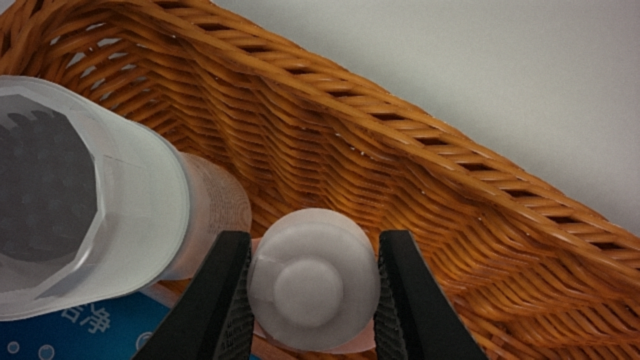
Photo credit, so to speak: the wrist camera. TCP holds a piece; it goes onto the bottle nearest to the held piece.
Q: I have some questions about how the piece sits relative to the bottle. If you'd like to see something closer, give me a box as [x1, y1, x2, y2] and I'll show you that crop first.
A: [120, 30, 450, 360]
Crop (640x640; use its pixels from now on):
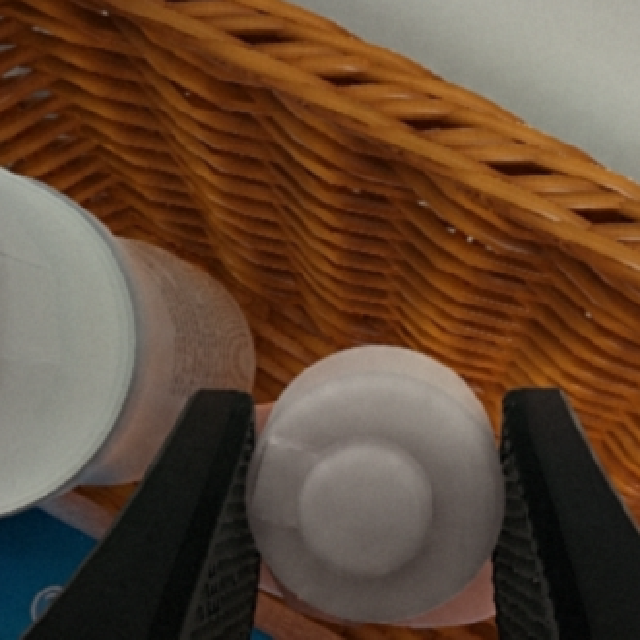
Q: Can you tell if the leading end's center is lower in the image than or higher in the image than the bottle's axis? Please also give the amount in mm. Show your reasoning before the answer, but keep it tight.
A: Leading end at (378, 456), bottle at (346, 538)
Gap along the axis ≈ 6.0 mm
Pushed straight on, it lands at (380, 454)
Its miss has a component of 84.7 px toward the top of the picture
Scale that way ≈ 8.9 px/mm
Offset = 84.7 / 8.9 = 9.5 mm
=> 9.5 mm higher
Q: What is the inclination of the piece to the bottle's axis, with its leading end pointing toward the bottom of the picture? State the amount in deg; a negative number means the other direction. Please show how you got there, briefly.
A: Leading end at (378, 456)
10 mm back along its center line: (376, 487)
If it were straight, that would be at (375, 462)
The difference has a component of 25.4 px toward the bottom of the picture
At about 10.11 px/mm, that's 25.4 / 10.11 = 2.5 mm
Its tail end leans asin(2.5 / 10) = 14° that way, so its leading end points toward the top of the picture
=> -14
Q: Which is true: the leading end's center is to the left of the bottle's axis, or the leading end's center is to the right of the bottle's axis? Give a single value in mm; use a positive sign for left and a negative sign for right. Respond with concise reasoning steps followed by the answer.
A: Leading end at (378, 456), bottle at (346, 538)
Gap along the axis ≈ 6.0 mm
Pushed straight on, it lands at (380, 454)
Its miss has a component of 34.3 px right
Scale that way ≈ 8.78 px/mm
Offset = 34.3 / 8.78 = 3.9 mm
=> -3.9
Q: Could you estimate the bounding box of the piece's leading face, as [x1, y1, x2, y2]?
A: [262, 342, 495, 567]
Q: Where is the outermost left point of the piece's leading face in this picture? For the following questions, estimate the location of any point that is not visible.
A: (262, 456)
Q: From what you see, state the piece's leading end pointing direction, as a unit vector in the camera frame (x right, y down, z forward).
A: [0.02, -0.16, 0.99]
